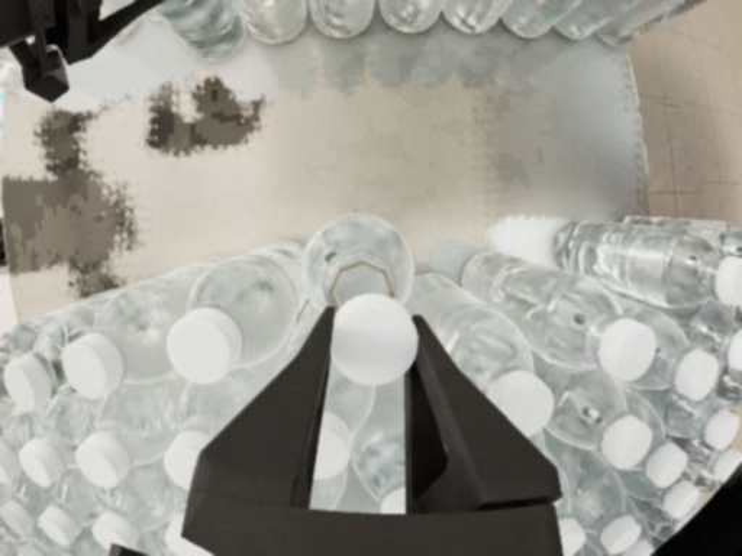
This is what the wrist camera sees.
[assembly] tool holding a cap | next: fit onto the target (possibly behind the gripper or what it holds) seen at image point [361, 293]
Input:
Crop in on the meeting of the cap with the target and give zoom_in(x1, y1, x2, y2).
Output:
zoom_in(240, 210, 490, 460)
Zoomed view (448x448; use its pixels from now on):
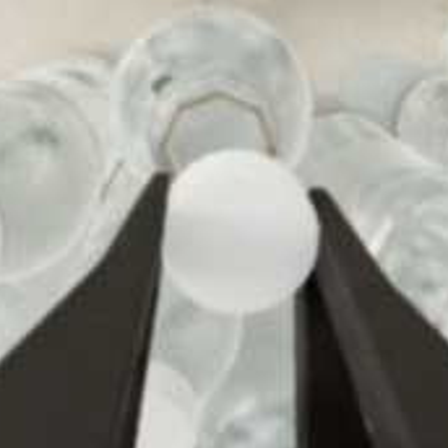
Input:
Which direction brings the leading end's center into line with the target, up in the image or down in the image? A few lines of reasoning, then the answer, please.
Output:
Leading end at (235, 221), target at (217, 148)
Gap along the axis ≈ 4.5 mm
Pushed straight on, it lands at (234, 214)
Its miss has a component of 65.4 px down in the image
Scale that way ≈ 4.86 px/mm
Offset = 65.4 / 4.86 = 13.5 mm
Final answer: up
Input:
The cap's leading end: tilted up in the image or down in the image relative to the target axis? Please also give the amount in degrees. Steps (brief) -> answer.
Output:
Leading end at (235, 221)
10 mm back along its center line: (239, 236)
If it were straight, that would be at (239, 238)
The difference has a component of 1.8 px up in the image
At about 5.21 px/mm, that's 1.8 / 5.21 = 0.3 mm
Its back end leans asin(0.3 / 10) = 2° that way, so its leading end points down in the image
Final answer: 2° down
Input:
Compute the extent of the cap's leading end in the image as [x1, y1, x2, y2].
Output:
[162, 149, 308, 288]
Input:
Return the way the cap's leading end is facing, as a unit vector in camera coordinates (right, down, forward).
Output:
[-0.07, -0.13, 0.99]
